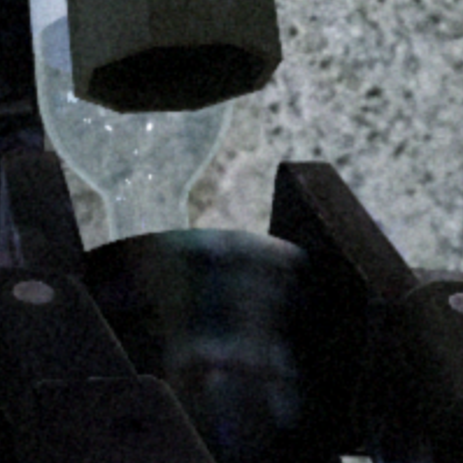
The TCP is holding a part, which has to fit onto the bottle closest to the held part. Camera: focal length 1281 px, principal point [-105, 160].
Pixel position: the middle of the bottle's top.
[174, 78]
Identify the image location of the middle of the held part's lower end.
[184, 280]
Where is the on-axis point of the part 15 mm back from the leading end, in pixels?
[195, 400]
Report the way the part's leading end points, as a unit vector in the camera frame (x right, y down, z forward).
[0.02, -0.89, 0.46]
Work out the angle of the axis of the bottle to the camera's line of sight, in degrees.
69°
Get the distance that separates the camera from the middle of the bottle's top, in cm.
16.2 cm
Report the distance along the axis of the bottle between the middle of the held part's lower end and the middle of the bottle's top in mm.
23.9 mm
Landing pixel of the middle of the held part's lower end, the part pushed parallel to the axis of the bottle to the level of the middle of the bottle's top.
[165, 96]
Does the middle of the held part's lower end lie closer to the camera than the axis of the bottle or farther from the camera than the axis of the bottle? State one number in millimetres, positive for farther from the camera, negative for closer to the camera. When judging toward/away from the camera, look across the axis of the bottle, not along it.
6.1
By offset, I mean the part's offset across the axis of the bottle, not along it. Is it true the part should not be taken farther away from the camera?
Yes
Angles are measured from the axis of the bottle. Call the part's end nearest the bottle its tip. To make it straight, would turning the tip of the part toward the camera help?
Yes
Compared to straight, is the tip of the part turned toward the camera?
No
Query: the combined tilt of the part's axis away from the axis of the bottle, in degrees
10°
